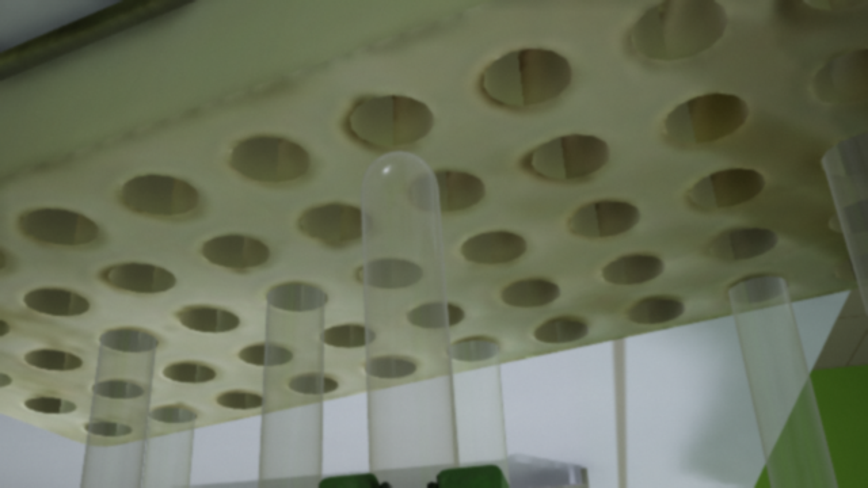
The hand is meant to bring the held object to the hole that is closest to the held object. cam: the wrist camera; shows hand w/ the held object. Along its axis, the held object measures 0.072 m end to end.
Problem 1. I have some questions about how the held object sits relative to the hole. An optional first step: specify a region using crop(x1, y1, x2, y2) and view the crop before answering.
crop(200, 0, 590, 390)
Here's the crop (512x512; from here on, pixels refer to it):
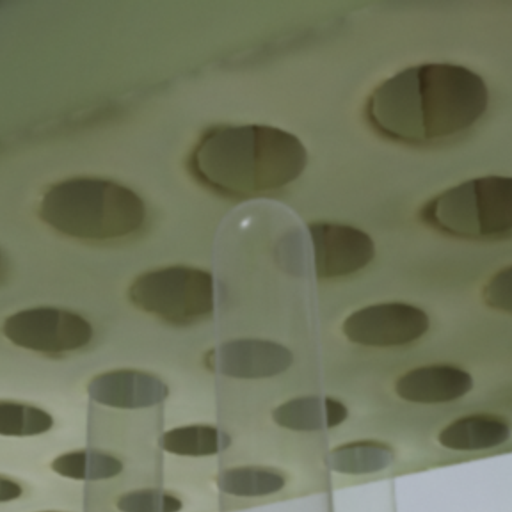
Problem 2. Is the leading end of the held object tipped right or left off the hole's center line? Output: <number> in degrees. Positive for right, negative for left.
-1
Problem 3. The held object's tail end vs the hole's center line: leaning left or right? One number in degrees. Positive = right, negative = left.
1
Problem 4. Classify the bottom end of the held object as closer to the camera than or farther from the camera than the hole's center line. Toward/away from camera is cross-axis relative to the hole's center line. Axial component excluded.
farther
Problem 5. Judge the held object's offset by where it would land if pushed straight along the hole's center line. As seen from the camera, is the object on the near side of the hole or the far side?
far
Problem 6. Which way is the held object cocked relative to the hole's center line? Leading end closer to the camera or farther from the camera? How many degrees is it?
1° closer
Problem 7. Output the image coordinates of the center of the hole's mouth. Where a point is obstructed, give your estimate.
(252, 159)
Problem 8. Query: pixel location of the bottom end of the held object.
(260, 206)
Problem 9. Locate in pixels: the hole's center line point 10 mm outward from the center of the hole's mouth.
(254, 234)
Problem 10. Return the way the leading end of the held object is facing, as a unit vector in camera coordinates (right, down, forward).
[-0.06, -0.88, 0.46]
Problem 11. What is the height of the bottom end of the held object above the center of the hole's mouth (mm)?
3.0
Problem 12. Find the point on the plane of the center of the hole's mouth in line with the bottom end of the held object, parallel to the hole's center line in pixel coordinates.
(259, 184)
